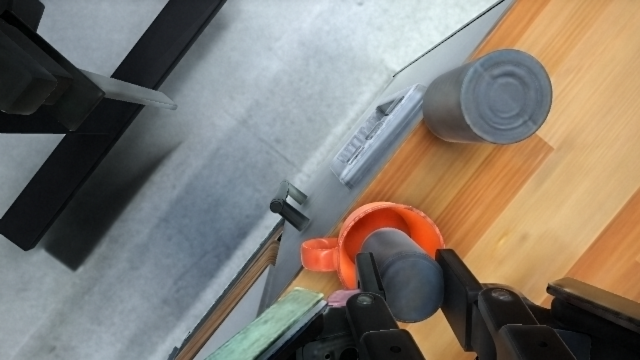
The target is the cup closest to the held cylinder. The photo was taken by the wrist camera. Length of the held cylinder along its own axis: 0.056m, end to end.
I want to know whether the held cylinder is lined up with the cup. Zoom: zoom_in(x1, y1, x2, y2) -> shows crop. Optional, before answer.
zoom_in(290, 150, 500, 360)
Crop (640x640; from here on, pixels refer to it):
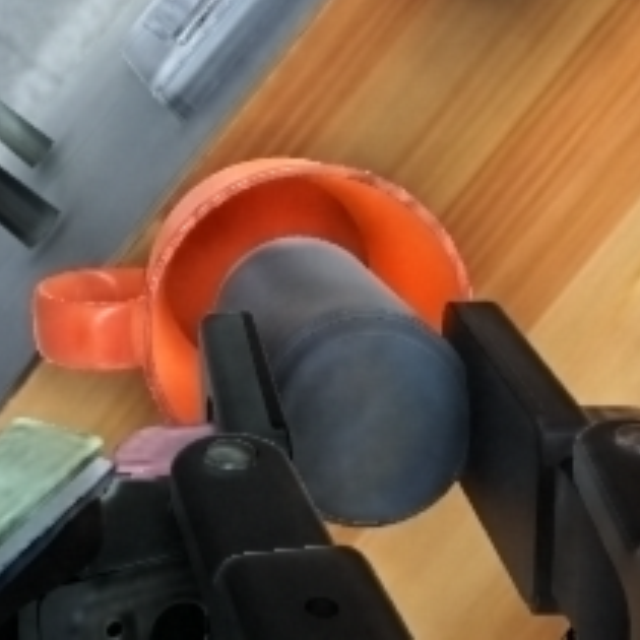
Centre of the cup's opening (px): [308, 330]
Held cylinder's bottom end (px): [297, 320]
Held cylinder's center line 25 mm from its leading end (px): [325, 361]
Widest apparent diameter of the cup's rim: 316 px
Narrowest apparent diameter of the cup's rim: 303 px
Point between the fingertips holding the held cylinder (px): [347, 373]
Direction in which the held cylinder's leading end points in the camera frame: [0.00, -0.05, 1.00]
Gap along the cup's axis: 9 mm
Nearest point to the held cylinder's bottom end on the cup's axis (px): [321, 347]
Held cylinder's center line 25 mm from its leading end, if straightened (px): [333, 370]
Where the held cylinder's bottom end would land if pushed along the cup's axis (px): [285, 305]
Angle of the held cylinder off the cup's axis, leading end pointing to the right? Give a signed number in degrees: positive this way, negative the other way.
+3
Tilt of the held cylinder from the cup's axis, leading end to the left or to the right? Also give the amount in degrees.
3° right
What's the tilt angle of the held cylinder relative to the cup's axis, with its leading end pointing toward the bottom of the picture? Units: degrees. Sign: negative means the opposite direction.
+3
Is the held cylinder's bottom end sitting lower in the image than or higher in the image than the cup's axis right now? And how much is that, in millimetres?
5 mm higher
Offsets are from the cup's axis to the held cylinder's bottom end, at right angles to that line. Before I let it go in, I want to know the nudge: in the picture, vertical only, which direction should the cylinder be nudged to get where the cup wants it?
Down
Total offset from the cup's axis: 6 mm
